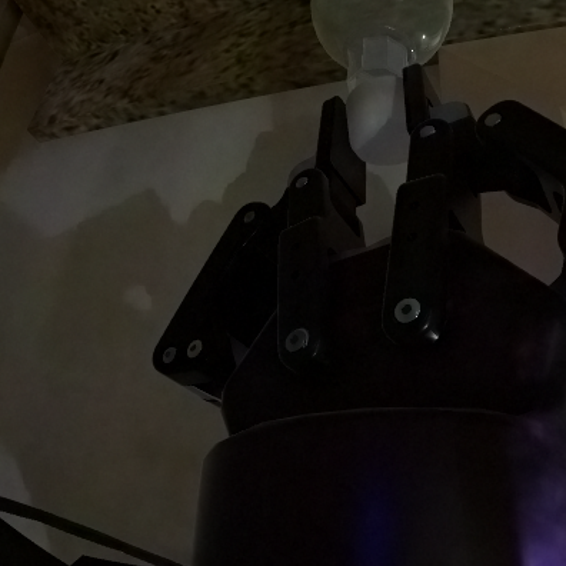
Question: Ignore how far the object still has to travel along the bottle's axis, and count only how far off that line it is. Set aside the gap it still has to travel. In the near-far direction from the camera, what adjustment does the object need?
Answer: Move it nearer the camera.
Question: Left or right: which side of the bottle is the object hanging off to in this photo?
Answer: right
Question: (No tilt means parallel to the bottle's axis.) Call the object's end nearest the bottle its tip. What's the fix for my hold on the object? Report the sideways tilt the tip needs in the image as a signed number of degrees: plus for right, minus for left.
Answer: 7.8°
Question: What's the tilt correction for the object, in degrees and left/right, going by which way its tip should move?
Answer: 7.8° right
